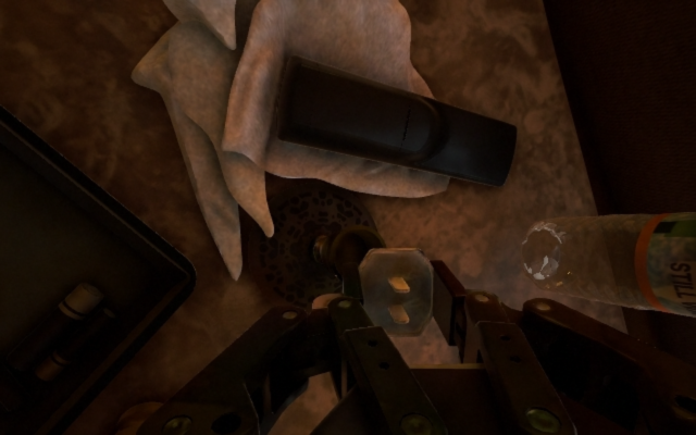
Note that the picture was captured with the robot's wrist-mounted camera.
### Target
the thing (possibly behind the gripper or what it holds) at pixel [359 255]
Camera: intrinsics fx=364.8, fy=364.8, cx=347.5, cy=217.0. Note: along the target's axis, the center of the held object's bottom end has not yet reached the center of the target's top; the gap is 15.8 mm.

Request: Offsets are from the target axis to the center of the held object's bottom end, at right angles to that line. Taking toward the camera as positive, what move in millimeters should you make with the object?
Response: 14 mm

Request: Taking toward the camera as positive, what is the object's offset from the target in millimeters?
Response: -14 mm

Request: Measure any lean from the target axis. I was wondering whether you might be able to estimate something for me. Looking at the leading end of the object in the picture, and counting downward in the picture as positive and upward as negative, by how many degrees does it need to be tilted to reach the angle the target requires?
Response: +13°

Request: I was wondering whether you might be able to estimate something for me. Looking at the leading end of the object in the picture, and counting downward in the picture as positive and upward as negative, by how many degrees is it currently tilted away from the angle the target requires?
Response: -13°

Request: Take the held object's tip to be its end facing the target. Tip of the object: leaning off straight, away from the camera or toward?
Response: Away

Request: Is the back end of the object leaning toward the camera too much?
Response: Yes

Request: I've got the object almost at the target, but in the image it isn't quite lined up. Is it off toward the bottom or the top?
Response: bottom

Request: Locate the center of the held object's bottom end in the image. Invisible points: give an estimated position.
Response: (394, 291)

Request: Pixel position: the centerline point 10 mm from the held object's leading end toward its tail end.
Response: (398, 299)

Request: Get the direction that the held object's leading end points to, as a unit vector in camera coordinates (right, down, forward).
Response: [-0.05, -0.11, 0.99]

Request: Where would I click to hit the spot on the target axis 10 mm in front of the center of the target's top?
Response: (367, 257)

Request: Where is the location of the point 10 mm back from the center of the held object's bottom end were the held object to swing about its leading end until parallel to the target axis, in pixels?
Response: (404, 295)

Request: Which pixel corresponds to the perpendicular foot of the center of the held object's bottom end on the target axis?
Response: (371, 257)

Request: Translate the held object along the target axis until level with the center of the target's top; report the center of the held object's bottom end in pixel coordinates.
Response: (380, 287)
